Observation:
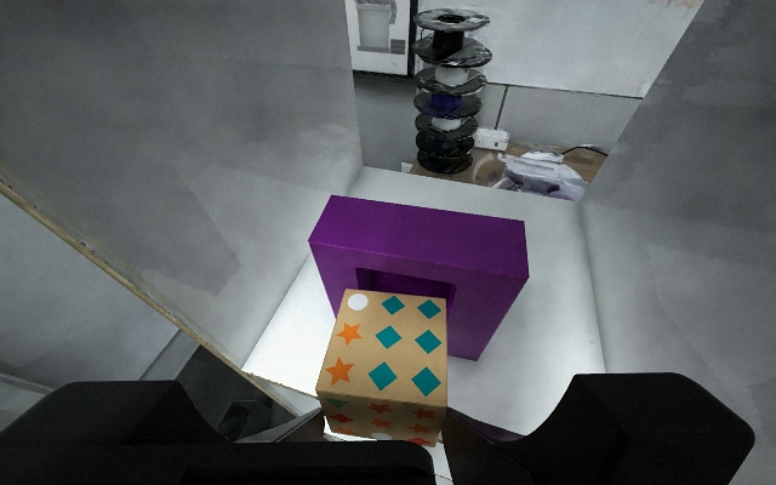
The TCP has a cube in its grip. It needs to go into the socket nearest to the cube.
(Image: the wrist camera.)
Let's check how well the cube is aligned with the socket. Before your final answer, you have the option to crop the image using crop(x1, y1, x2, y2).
crop(270, 250, 500, 480)
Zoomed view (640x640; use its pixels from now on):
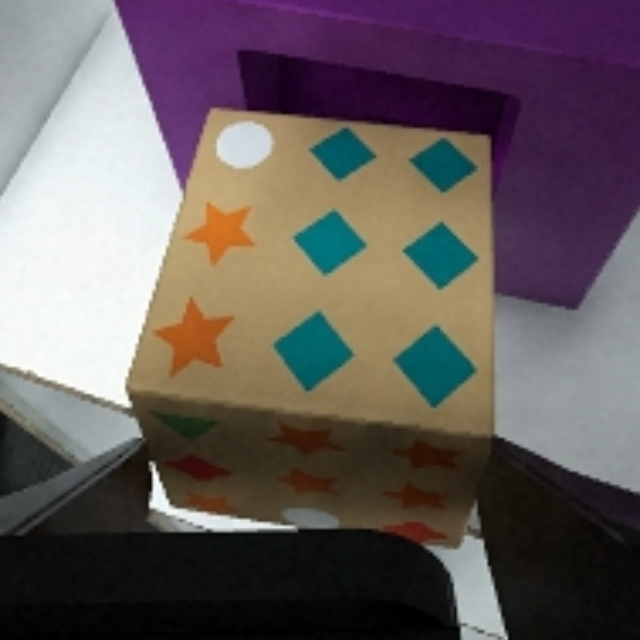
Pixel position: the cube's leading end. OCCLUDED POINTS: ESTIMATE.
[346, 197]
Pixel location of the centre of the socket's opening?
[372, 142]
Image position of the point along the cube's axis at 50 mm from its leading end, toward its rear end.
[315, 432]
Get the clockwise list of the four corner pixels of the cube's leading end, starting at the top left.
[210, 102], [491, 129], [461, 277], [231, 250]
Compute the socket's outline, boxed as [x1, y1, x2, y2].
[234, 46, 524, 221]
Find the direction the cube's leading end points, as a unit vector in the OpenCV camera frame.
[0.13, -0.65, 0.75]
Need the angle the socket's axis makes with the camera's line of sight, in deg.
62 deg
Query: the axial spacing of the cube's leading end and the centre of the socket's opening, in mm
15.3 mm
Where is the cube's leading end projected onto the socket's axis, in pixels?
[360, 201]
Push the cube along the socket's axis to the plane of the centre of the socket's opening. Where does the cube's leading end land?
[359, 138]
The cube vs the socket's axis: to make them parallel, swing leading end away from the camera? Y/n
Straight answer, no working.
no
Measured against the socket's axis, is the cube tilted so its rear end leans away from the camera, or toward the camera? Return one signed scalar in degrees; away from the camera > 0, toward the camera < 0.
-10
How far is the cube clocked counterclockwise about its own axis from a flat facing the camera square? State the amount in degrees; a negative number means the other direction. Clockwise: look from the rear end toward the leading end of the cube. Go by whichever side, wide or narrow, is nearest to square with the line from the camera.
4
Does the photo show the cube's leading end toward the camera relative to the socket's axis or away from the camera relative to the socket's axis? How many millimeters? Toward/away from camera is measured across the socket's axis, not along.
toward, 0.5 mm
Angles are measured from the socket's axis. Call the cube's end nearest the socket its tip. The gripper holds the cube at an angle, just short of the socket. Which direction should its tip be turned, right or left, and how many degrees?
Right, 4 degrees
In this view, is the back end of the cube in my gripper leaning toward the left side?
No
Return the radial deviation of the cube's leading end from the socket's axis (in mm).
3.2 mm
